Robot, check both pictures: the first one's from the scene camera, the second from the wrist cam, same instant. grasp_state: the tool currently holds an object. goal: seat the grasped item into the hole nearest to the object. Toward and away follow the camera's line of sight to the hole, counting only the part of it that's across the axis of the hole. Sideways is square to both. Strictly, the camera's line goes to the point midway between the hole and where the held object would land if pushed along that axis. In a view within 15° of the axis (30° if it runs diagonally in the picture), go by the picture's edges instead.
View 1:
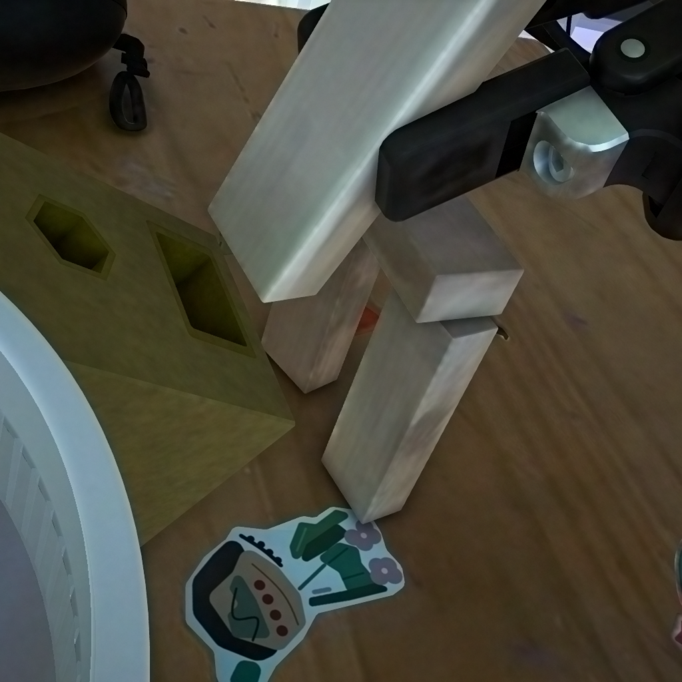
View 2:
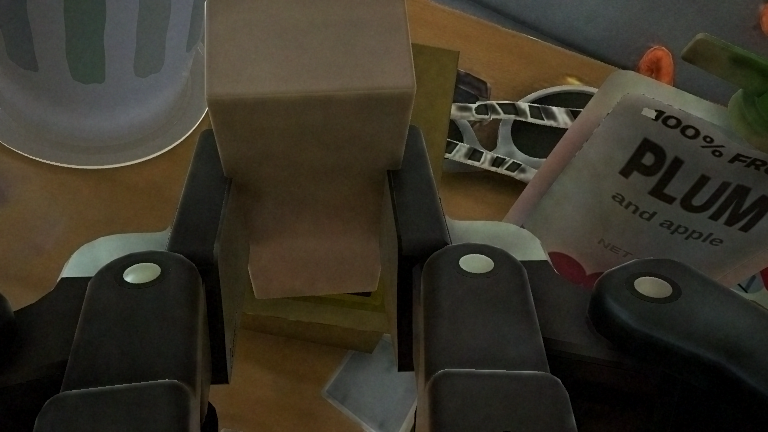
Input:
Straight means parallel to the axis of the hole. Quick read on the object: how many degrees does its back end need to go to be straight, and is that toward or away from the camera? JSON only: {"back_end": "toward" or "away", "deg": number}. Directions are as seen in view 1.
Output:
{"back_end": "away", "deg": 18}
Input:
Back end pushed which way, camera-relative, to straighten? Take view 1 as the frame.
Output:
Away from the camera.
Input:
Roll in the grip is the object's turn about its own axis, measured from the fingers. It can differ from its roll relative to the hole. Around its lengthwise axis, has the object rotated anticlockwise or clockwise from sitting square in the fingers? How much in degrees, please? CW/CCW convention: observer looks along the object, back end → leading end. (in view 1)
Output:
anticlockwise, 2°
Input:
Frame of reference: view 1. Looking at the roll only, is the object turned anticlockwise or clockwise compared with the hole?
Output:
anticlockwise
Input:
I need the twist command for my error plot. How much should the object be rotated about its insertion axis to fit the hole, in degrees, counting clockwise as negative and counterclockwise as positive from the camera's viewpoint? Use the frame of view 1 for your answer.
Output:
-12°
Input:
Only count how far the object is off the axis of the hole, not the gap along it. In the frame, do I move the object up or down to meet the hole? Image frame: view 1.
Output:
up
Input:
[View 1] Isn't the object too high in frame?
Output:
No
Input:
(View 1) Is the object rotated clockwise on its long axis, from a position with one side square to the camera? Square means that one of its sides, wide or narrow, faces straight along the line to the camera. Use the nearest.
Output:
yes
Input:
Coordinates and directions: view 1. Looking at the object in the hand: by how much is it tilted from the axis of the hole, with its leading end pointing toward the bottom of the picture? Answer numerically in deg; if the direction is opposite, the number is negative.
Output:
11
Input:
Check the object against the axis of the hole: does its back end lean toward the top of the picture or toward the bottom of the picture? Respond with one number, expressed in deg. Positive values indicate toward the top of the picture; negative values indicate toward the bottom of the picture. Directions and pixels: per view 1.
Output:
11
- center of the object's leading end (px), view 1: [261, 253]
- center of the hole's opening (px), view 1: [201, 289]
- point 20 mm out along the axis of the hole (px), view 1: [266, 229]
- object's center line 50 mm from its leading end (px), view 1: [391, 61]
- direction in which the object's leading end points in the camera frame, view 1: [-0.50, 0.58, 0.64]
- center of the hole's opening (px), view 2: [328, 259]
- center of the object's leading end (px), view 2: [314, 262]
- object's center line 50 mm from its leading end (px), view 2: [311, 144]
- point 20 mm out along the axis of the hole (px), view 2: [330, 260]
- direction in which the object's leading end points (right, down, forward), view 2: [-0.07, 0.41, 0.91]
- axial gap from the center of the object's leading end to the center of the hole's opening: 16 mm
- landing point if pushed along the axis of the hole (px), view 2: [314, 261]
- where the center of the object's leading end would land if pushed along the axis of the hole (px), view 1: [208, 300]
